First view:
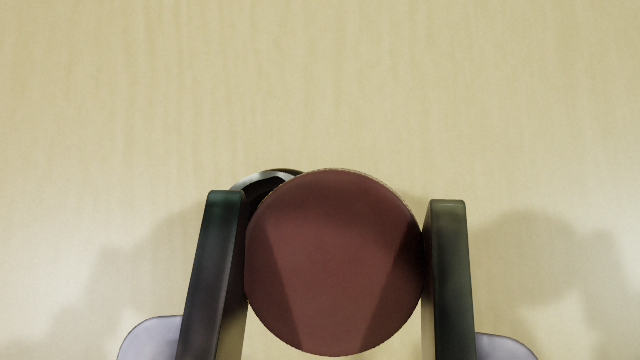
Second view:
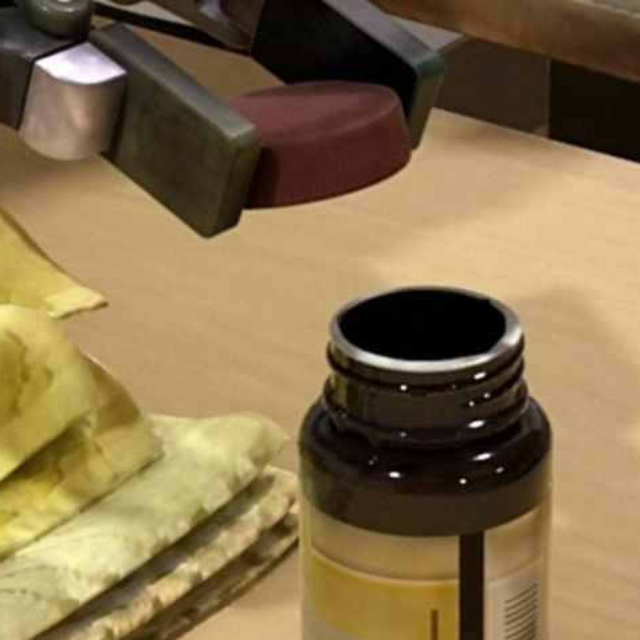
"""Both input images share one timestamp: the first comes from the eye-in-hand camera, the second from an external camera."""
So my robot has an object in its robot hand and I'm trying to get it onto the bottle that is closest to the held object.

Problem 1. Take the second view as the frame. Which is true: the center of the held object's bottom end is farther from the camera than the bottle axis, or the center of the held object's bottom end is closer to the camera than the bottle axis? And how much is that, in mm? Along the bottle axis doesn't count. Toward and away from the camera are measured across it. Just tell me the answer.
closer, 10 mm

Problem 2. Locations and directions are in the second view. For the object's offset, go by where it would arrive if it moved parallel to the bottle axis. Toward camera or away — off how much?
10 mm toward the camera.

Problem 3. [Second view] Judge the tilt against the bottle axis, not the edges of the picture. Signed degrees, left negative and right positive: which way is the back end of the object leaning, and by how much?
-8°

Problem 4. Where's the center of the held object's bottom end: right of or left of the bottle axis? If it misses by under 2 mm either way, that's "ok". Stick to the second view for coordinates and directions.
left

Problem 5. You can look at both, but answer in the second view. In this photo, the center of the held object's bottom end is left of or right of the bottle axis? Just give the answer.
left

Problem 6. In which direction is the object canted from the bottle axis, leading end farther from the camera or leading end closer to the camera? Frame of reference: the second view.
closer
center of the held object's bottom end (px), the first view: (334, 256)
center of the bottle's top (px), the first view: (268, 225)
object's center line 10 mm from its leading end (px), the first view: (331, 263)
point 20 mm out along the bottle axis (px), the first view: (254, 217)
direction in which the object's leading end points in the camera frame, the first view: [0.09, 0.01, 1.00]
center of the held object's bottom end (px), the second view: (294, 172)
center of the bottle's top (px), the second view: (425, 325)
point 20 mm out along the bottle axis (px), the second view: (424, 224)
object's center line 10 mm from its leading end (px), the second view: (285, 117)
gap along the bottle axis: 35 mm
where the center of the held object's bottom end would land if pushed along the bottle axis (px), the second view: (297, 350)
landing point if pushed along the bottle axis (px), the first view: (340, 262)

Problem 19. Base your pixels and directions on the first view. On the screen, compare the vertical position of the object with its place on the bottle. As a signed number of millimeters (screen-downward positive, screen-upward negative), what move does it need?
-11 mm

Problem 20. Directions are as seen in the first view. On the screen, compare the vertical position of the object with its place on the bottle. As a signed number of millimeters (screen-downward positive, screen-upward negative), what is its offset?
+11 mm
